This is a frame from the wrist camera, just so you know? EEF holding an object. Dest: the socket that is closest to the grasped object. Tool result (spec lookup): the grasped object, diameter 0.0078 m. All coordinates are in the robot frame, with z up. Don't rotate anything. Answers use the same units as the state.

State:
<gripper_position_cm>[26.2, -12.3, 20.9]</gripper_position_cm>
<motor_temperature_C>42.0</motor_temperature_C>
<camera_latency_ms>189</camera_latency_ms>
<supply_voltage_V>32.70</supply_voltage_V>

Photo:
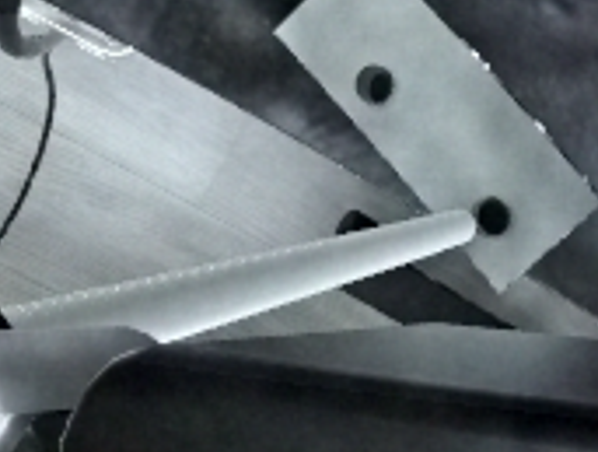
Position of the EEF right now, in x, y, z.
[26.2, -12.3, 20.9]
